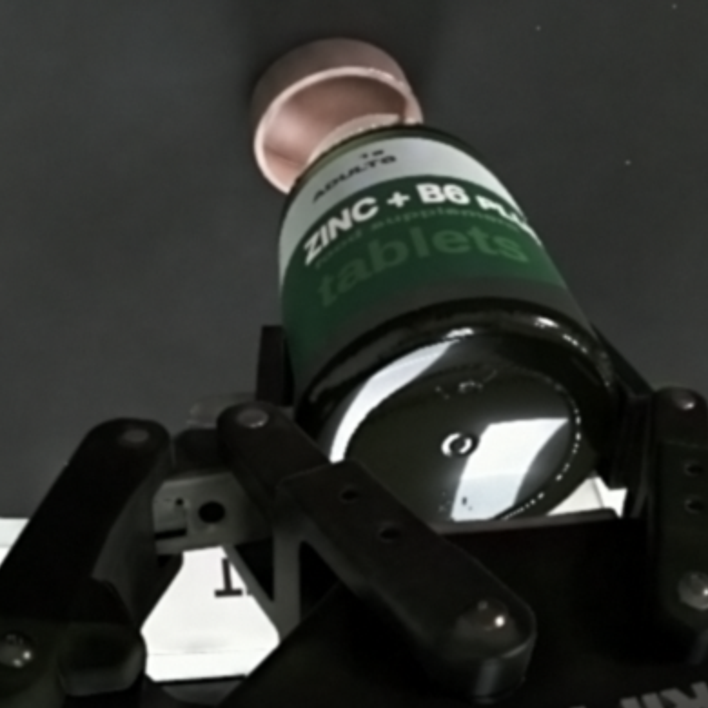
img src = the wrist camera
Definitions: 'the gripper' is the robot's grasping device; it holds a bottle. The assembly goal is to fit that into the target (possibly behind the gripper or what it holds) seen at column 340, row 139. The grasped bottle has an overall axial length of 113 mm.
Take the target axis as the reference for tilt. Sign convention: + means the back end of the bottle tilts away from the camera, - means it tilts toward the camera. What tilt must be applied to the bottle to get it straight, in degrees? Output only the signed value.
+17
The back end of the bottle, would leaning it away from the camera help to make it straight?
Yes
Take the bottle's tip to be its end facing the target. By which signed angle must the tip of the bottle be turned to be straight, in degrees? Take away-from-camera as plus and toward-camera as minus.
-17°
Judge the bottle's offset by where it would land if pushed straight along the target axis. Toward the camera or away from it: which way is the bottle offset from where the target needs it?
Away
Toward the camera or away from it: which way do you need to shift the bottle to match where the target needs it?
Toward
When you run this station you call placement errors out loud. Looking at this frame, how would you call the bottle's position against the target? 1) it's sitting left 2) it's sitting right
2
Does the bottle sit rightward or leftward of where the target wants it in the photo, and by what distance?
Rightward, 8 mm
